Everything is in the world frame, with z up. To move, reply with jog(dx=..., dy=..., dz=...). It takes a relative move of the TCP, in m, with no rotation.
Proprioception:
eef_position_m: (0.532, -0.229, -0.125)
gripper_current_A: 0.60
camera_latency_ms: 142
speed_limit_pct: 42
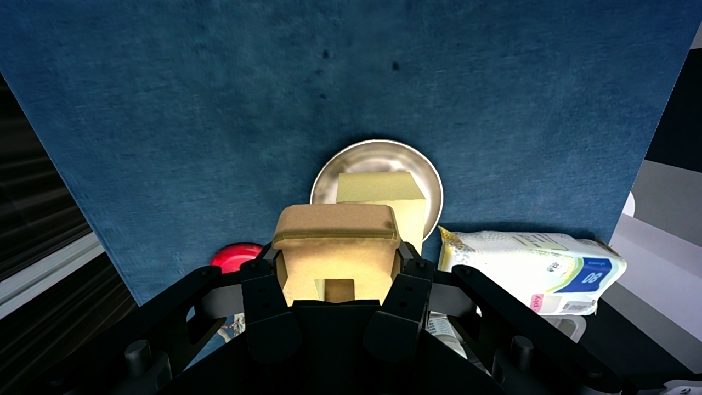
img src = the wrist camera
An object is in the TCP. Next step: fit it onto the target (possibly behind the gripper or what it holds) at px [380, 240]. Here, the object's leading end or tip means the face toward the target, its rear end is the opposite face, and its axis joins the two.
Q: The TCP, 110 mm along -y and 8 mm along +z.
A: jog(dx=0.000, dy=-0.110, dz=0.008)
